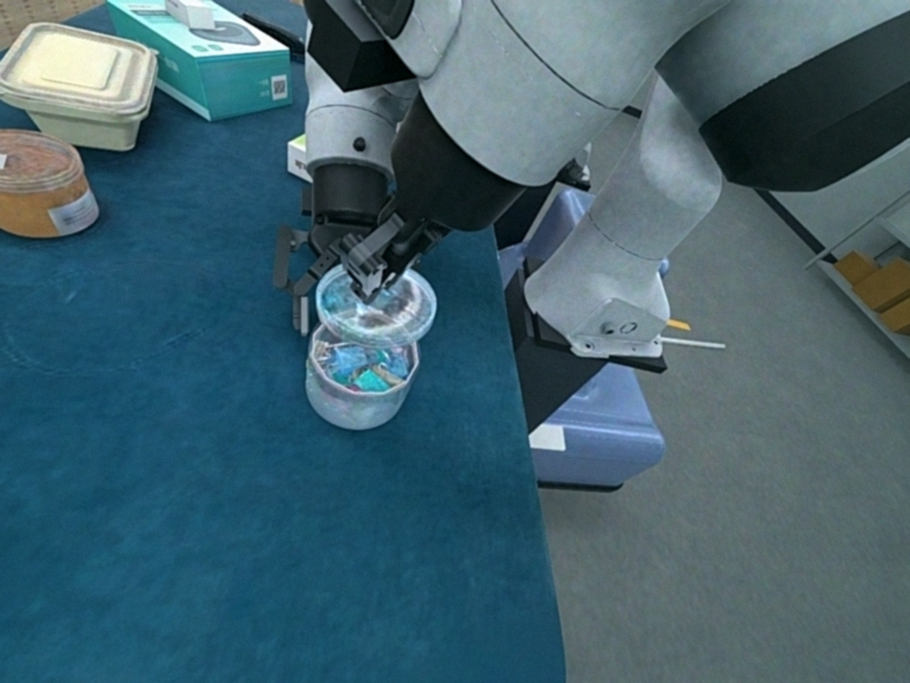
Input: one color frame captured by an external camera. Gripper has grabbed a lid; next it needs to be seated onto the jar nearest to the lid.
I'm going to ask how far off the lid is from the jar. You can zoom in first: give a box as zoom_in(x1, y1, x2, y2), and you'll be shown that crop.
zoom_in(260, 210, 450, 400)
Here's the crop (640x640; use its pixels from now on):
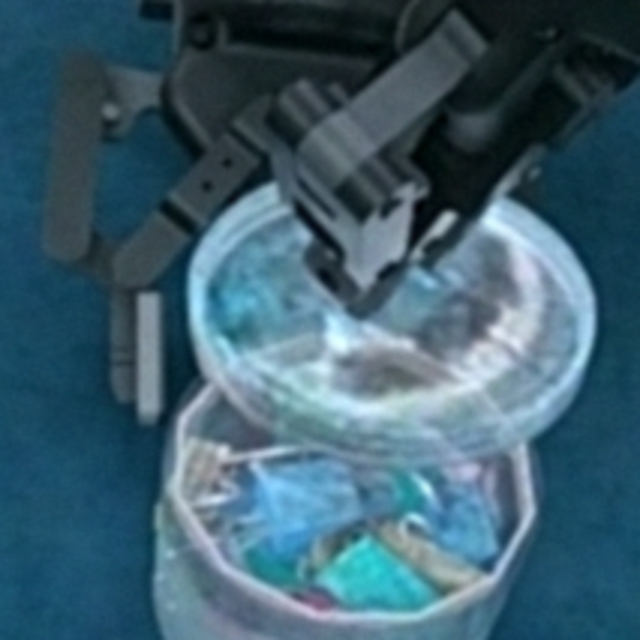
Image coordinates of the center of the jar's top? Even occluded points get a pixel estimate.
(361, 467)
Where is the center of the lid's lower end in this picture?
(395, 323)
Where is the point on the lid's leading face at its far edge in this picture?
(428, 204)
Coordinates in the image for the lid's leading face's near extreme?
(356, 468)
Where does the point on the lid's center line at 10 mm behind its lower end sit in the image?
(398, 295)
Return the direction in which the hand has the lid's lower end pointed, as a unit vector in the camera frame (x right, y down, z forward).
[-0.22, 0.65, 0.73]
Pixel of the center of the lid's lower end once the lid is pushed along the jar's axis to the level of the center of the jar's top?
(379, 385)
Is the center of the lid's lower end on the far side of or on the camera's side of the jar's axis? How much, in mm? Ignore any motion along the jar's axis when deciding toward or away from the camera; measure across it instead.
28.8 mm to the far side
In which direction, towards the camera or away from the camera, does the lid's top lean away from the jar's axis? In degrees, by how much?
2° away
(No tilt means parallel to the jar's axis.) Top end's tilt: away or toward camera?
away
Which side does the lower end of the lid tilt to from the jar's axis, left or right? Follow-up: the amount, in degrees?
6° right
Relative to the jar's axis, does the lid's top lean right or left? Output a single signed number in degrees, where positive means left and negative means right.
6
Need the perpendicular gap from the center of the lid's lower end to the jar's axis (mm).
28.9
